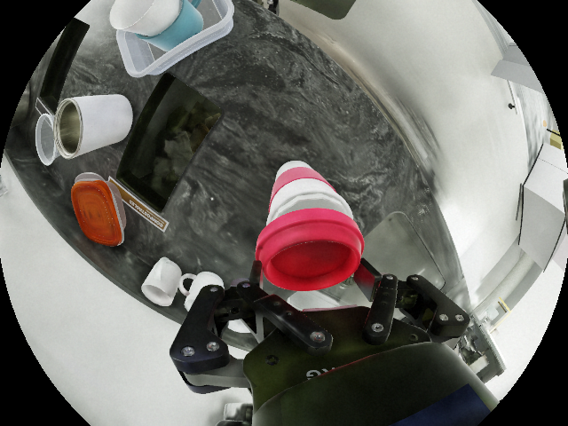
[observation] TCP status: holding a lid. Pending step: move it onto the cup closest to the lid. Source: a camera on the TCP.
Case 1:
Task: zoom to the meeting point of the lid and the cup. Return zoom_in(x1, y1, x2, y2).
zoom_in(160, 140, 350, 330)
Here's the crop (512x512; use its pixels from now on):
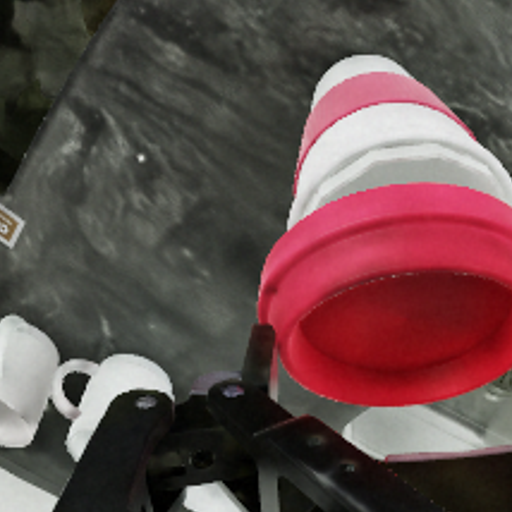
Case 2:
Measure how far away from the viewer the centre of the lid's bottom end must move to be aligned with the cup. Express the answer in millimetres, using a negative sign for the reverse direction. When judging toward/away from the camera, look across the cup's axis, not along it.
4.9
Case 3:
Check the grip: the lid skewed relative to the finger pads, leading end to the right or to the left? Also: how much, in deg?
0°
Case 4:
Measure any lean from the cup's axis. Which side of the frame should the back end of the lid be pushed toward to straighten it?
Right
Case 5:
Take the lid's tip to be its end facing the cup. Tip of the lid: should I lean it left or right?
Left.
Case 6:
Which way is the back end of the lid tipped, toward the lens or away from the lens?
Away from the lens
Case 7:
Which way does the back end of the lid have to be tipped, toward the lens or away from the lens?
Toward the lens
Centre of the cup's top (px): [412, 258]
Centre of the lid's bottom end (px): [403, 289]
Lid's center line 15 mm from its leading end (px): [409, 328]
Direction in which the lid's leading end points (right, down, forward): [-0.03, -0.67, 0.74]
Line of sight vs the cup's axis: 36°
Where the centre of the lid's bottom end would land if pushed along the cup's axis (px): [394, 251]
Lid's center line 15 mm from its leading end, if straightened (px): [411, 320]
